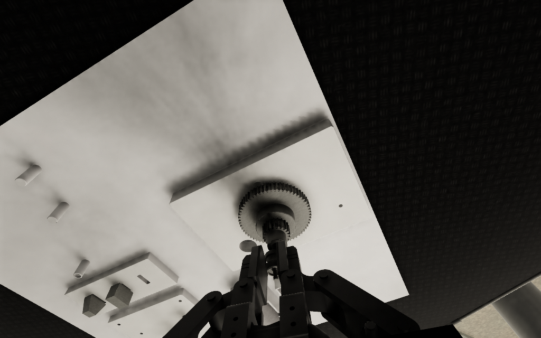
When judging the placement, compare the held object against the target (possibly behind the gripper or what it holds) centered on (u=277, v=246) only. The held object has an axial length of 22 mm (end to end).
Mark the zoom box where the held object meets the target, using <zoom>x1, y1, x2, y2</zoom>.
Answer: <zoom>230, 200, 330, 300</zoom>
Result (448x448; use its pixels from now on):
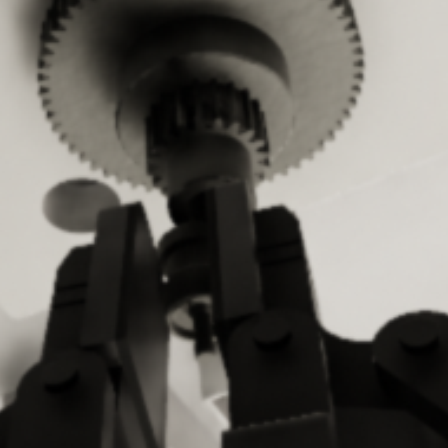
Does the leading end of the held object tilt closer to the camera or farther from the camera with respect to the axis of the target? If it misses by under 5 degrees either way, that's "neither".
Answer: neither
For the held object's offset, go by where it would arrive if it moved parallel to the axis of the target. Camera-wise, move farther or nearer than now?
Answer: Nearer
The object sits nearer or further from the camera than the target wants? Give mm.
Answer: Further, 5.8 mm.
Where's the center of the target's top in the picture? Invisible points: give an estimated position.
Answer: x=212, y=209
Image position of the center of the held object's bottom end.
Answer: x=195, y=246
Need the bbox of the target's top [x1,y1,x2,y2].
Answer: [167, 177, 257, 239]
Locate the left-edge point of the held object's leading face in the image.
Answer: x=156, y=250
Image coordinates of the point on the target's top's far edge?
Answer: x=215, y=239
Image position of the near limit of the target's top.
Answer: x=210, y=177
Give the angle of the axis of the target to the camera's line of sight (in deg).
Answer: 48.4
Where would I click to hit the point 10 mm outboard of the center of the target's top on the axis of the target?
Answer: x=217, y=256
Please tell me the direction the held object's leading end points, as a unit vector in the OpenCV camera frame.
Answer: [-0.06, -0.57, 0.82]
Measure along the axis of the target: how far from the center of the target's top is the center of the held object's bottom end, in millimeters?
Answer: 2.7 mm
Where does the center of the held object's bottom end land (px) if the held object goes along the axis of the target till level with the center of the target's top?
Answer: x=194, y=233
